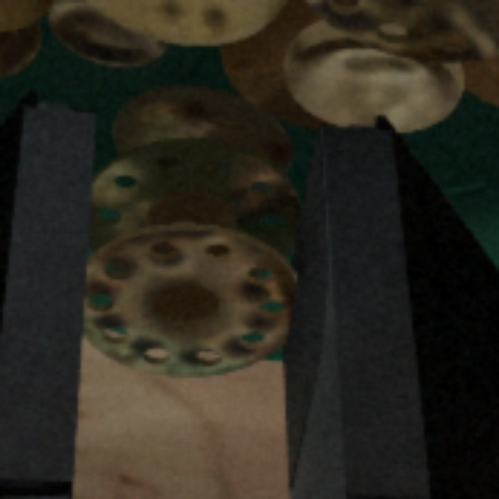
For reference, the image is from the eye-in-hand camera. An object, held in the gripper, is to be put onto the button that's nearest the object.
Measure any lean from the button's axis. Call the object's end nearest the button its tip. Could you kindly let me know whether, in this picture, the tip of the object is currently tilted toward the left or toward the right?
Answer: The tip is tilted toward the left.
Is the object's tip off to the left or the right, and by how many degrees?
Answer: The left, 8°
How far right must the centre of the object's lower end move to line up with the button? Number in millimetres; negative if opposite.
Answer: -0.3
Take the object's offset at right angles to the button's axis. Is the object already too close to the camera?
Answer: Yes
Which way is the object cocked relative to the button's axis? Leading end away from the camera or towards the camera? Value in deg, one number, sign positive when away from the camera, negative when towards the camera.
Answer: +13
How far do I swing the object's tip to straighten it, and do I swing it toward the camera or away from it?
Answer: 13°, toward the camera
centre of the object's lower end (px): [191, 213]
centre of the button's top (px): [200, 154]
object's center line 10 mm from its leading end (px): [190, 295]
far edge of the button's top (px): [190, 201]
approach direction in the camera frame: [0.16, -0.77, 0.61]
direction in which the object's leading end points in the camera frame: [-0.02, -0.64, 0.77]
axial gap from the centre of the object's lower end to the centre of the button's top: 7.9 mm
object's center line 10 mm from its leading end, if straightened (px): [171, 307]
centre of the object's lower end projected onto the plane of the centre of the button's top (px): [205, 144]
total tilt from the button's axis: 15°
